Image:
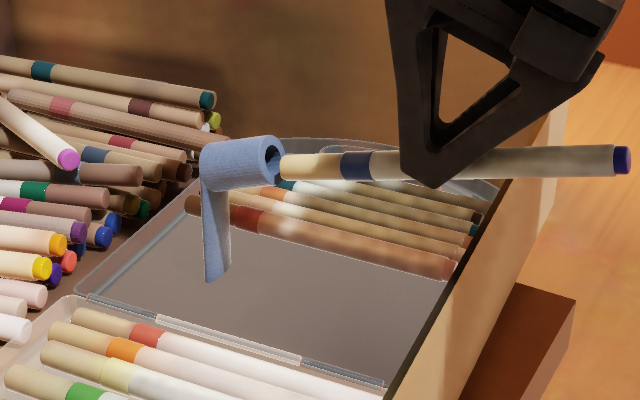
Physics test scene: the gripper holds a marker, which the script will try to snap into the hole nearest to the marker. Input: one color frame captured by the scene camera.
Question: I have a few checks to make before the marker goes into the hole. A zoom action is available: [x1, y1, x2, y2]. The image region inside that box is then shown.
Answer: [250, 110, 390, 250]
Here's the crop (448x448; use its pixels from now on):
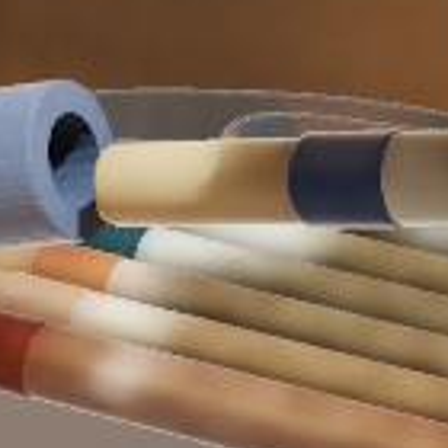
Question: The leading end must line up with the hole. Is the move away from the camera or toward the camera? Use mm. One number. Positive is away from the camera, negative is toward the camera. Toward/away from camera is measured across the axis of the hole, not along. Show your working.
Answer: Leading end at [110, 185], hole at [74, 159]
Gap along the axis ≈ 4.4 mm
Pushed straight in, it lands at [79, 188]
Its miss has a component of 1.3 px away from the camera
Scale that way ≈ 4.46 px/mm
Offset = 1.3 / 4.46 = 0.3 mm
Answer: -0.3
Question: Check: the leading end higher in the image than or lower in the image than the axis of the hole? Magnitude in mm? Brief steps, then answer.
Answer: Leading end at [110, 185], hole at [74, 159]
Gap along the axis ≈ 4.4 mm
Pushed straight in, it lands at [79, 188]
Its miss has a component of 29.3 px down in the image
Scale that way ≈ 8.43 px/mm
Offset = 29.3 / 8.43 = 3.5 mm
Answer: Lower, 3.5 mm
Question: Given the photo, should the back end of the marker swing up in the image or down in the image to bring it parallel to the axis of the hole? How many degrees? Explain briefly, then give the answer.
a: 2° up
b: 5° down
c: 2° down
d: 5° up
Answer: Leading end at [110, 185]
30 mm back along its center line: [337, 180]
If it were straight, that would be at [334, 158]
The difference has a component of 21.9 px down in the image
At about 8.81 px/mm, that's 21.9 / 8.81 = 2.5 mm
Its back end leans asin(2.5 / 30) = 5° that way, so its leading end points up in the image
Answer: d
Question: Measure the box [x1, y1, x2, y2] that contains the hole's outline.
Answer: [48, 112, 100, 207]
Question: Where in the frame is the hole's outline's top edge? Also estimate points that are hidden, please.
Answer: [68, 111]
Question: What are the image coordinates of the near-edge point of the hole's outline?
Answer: [48, 162]
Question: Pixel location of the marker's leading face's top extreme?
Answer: [108, 143]
